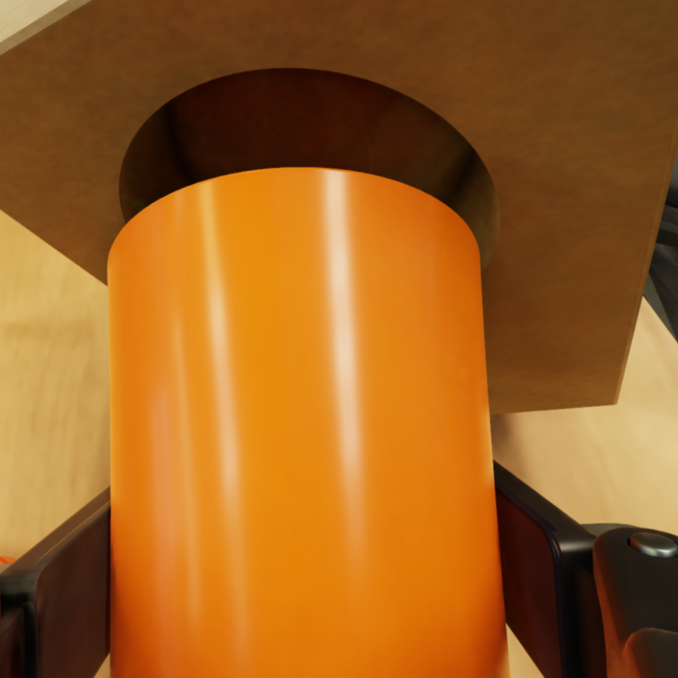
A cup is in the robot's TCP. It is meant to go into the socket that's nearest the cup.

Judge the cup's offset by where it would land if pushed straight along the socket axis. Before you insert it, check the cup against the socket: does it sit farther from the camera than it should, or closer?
Farther
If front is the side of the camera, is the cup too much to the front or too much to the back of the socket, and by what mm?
Too much to the back, 6.2 mm.
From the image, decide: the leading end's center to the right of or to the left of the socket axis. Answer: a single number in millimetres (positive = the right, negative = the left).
-0.9
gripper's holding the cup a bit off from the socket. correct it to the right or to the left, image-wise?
to the right
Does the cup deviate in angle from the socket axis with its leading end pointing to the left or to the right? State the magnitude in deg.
8° left
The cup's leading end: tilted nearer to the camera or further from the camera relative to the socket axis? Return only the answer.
Nearer
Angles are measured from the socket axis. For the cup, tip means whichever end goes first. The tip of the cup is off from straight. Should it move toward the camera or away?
away
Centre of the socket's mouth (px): (309, 249)
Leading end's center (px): (300, 292)
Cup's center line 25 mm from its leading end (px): (304, 401)
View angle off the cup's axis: 61°
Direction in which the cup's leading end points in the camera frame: [-0.07, -0.91, 0.42]
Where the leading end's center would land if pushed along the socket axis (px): (303, 266)
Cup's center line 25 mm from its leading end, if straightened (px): (287, 396)
